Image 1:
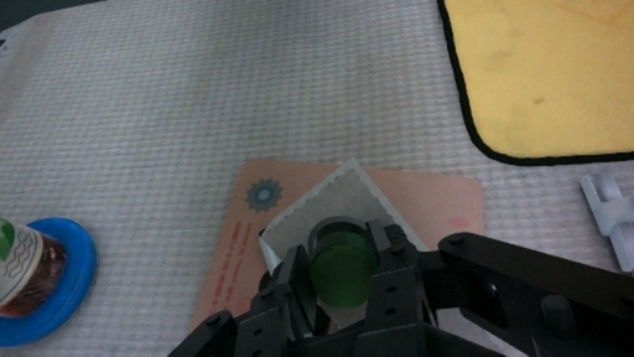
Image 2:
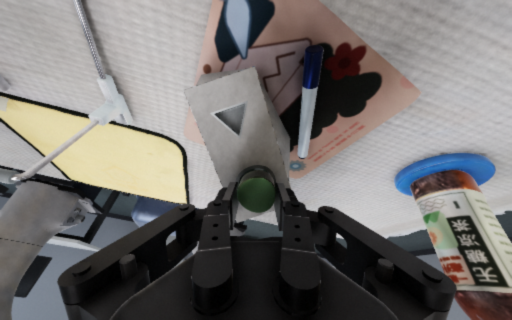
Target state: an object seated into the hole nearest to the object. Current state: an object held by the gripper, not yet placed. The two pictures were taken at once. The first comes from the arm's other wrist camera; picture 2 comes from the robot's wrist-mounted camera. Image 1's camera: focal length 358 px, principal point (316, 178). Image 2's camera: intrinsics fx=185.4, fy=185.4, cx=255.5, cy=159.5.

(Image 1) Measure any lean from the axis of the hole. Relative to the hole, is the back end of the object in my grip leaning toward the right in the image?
Yes
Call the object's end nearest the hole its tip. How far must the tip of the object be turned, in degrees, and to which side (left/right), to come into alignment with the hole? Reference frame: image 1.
4 degrees, right
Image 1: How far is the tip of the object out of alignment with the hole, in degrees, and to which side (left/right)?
4 degrees, left
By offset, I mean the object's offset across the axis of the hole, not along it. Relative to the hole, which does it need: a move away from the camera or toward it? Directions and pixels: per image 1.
toward
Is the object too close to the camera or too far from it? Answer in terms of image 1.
Too far
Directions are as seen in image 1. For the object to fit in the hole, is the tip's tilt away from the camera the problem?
Yes
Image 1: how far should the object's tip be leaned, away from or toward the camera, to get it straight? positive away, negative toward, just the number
-3°
